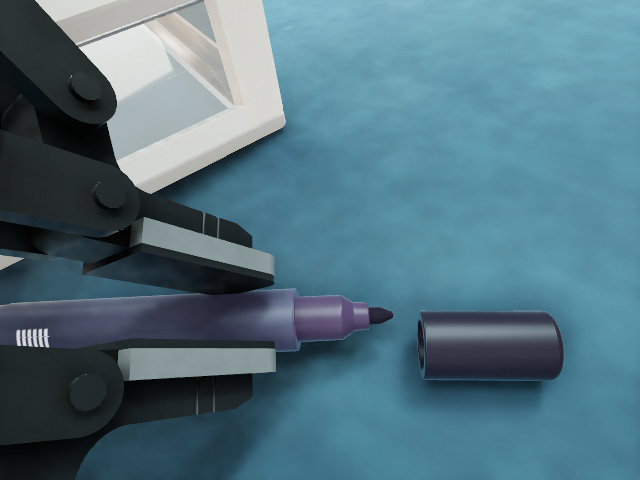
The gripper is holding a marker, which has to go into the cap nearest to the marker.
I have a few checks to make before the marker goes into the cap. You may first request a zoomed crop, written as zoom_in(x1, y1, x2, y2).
zoom_in(280, 220, 450, 390)
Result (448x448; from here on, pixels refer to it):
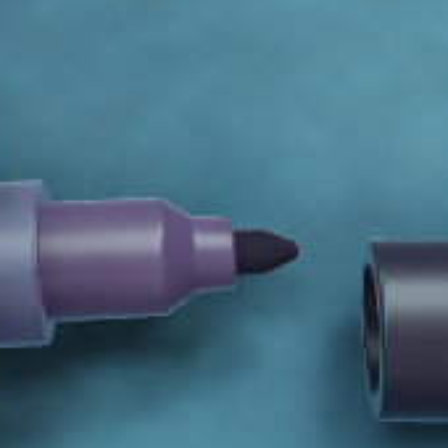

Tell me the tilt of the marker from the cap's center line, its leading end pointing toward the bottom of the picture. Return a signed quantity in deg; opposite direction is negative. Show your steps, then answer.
Leading end at (298, 249)
20 mm back along its center line: (101, 258)
If it were straight, that would be at (101, 250)
The difference has a component of 8.8 px toward the bottom of the picture
At about 9.91 px/mm, that's 8.8 / 9.91 = 0.9 mm
Its rear end leans asin(0.9 / 20) = 3° that way, so its leading end points toward the top of the picture
Answer: -3

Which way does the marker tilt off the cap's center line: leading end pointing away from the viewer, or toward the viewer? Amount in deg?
away, 2°
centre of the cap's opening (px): (370, 328)
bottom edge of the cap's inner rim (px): (374, 394)
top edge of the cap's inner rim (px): (367, 263)
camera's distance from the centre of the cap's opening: 11.6 cm
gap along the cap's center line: 6.9 mm
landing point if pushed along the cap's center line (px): (368, 249)
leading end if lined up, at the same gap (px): (300, 328)
